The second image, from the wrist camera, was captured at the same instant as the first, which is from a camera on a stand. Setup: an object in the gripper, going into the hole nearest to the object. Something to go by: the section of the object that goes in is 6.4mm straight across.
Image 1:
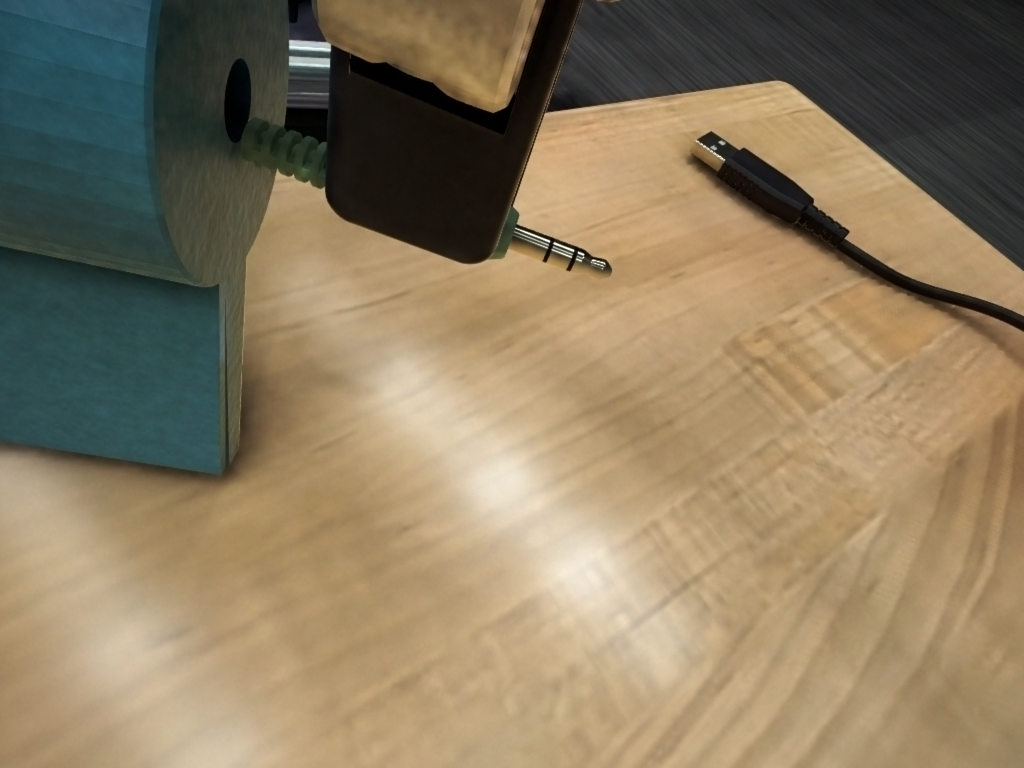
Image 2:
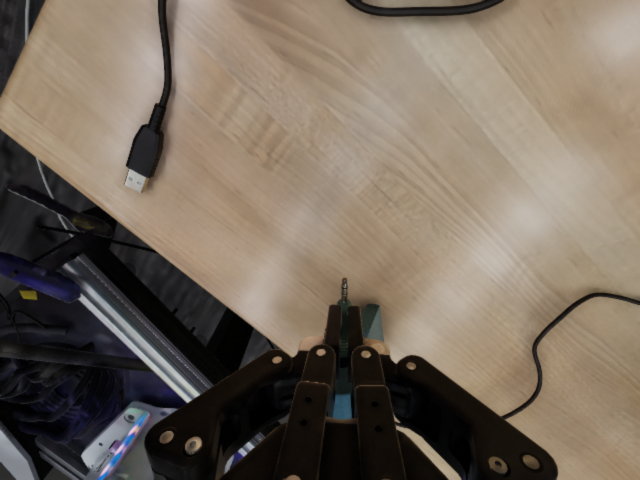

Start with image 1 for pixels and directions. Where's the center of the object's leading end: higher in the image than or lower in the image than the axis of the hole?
Lower
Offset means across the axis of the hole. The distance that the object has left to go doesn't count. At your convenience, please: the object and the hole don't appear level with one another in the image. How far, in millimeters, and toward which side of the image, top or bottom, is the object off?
Toward the bottom, 4.0 mm
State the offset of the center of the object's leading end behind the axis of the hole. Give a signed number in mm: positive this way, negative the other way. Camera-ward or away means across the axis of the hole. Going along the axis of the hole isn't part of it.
2.4
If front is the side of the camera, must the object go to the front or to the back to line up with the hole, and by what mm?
To the front, 2.4 mm.
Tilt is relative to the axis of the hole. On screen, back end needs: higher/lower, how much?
Higher, 6.6°
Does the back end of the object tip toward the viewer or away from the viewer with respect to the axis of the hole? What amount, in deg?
6.3° toward
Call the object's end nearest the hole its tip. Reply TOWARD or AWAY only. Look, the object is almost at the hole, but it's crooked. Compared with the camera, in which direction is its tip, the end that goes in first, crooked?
AWAY
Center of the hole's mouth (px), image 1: (238, 101)
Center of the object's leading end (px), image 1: (250, 138)
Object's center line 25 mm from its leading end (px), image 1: (432, 206)
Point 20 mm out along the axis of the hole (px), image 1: (398, 142)
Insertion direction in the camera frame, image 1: [-0.97, -0.19, -0.16]
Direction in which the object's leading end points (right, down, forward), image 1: [-0.94, -0.33, -0.09]
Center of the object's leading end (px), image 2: (343, 354)
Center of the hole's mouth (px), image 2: (342, 361)
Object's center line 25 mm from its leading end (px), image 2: (344, 318)
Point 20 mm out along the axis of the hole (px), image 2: (337, 333)
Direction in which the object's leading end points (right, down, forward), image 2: [0.01, 0.93, 0.37]
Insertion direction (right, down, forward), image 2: [0.17, 0.91, 0.38]
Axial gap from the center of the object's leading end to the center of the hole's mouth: 1.2 mm
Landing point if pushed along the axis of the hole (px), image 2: (343, 355)
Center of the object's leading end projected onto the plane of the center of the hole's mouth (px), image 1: (241, 136)
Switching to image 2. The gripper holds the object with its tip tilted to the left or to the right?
The tip is tilted to the left.
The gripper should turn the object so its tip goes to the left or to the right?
So the tip goes to the right.
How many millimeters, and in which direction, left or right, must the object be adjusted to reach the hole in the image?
1.1 mm, left
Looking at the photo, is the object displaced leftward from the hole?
No
